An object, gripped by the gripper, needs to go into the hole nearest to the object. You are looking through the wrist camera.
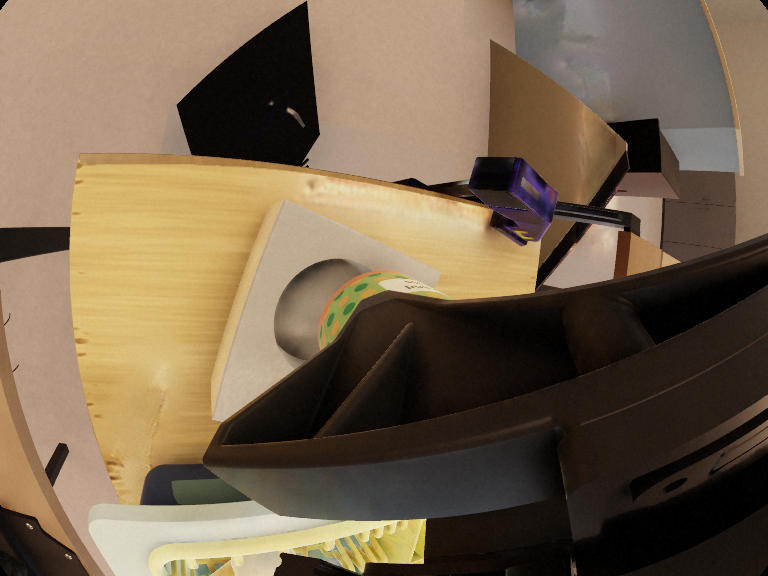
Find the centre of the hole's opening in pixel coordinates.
(336, 322)
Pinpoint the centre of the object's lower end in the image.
(378, 330)
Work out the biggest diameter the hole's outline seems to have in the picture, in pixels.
126 px
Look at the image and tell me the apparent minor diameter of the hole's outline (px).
114 px
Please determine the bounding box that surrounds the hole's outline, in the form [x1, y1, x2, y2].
[274, 259, 392, 380]
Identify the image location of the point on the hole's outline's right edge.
(392, 314)
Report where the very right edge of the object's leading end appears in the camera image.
(432, 324)
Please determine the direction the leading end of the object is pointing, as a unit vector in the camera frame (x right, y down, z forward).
[-0.35, -0.26, 0.90]
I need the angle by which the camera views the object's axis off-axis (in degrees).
30.4°
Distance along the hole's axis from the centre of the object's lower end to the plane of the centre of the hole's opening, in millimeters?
12 mm
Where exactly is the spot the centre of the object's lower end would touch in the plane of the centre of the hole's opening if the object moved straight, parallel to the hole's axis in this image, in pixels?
(368, 323)
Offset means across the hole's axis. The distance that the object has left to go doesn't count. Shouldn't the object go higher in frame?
Yes
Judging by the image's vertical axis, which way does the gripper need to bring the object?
Up
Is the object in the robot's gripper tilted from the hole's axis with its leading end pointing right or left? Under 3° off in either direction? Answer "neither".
Right
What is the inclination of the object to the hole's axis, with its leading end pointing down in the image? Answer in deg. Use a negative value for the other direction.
-5.1
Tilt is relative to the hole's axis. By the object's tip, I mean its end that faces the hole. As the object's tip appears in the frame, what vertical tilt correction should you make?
Tip tilted down
